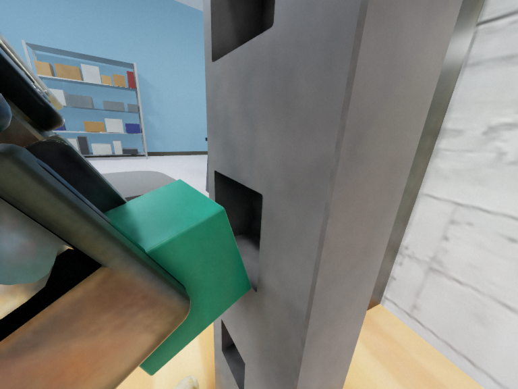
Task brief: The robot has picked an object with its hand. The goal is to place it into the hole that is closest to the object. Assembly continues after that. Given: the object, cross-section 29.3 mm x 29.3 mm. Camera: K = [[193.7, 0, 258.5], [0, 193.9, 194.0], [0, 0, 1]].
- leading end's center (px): (214, 230)
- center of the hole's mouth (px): (233, 225)
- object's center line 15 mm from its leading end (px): (167, 259)
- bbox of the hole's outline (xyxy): [214, 169, 262, 293]
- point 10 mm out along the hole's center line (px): (203, 232)
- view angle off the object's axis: 78°
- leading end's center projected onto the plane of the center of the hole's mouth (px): (233, 225)
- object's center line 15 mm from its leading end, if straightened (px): (161, 243)
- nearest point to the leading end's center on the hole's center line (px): (214, 229)

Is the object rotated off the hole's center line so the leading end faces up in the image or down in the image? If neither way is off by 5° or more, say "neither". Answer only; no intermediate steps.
up

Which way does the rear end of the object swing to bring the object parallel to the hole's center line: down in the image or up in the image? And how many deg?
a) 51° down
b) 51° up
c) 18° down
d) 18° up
d

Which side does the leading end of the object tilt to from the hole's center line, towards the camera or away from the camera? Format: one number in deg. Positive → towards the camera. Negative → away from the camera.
5

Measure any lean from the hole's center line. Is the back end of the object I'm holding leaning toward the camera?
No.
